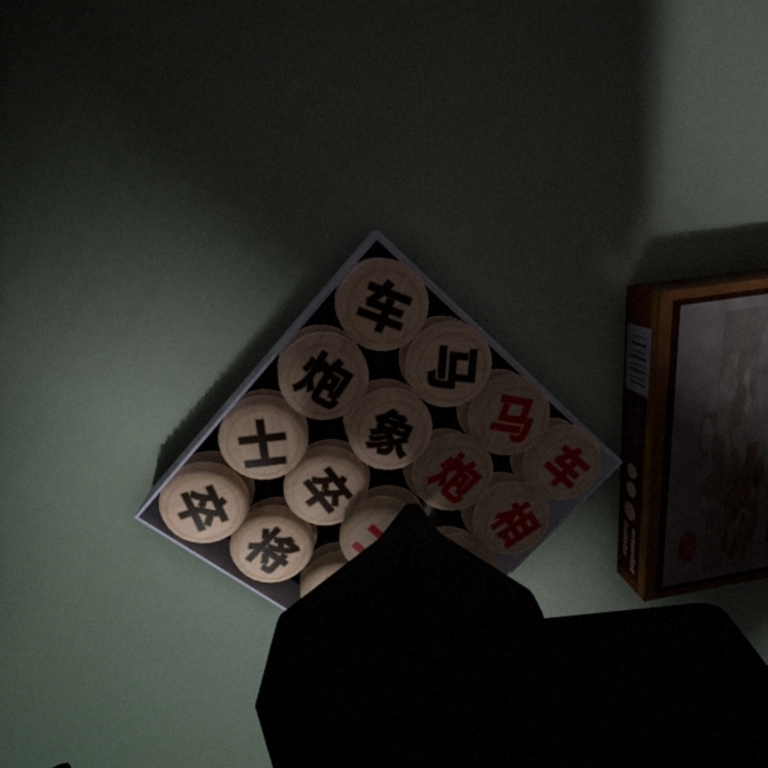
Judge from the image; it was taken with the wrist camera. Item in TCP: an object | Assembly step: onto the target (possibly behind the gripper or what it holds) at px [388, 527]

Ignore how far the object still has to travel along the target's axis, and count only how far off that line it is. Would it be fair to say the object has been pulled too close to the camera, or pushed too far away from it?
pulled
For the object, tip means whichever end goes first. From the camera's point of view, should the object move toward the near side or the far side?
Toward the far side.
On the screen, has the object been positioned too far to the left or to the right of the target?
It has been positioned too far to the left.
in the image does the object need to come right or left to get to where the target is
right
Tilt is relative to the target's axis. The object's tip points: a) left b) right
b
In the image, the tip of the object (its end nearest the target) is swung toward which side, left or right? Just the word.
right
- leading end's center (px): (381, 528)
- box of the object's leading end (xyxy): [342, 494, 419, 561]
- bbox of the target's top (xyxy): [352, 494, 423, 558]
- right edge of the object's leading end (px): (419, 520)
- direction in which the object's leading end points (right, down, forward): [-0.05, -0.30, 0.95]
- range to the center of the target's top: 18.6 cm
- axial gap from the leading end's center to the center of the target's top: 8.2 mm
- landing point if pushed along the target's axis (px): (377, 515)
